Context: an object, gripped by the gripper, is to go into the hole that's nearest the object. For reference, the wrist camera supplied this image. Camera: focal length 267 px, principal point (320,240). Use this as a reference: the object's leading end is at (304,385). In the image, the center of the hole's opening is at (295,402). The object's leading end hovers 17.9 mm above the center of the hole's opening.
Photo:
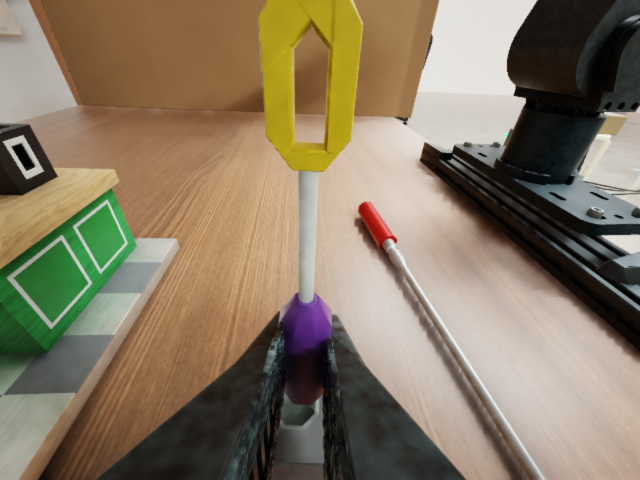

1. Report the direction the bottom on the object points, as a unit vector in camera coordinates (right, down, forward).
[-0.04, 0.83, 0.56]
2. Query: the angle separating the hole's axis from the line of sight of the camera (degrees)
23 degrees
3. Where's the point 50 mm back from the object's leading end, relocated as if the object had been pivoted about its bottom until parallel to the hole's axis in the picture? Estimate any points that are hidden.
(306,289)
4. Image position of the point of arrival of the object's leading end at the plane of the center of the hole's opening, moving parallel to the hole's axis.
(303,407)
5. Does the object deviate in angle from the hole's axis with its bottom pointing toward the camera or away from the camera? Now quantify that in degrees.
Toward, 1 degree
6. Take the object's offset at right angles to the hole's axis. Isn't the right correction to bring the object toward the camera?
No
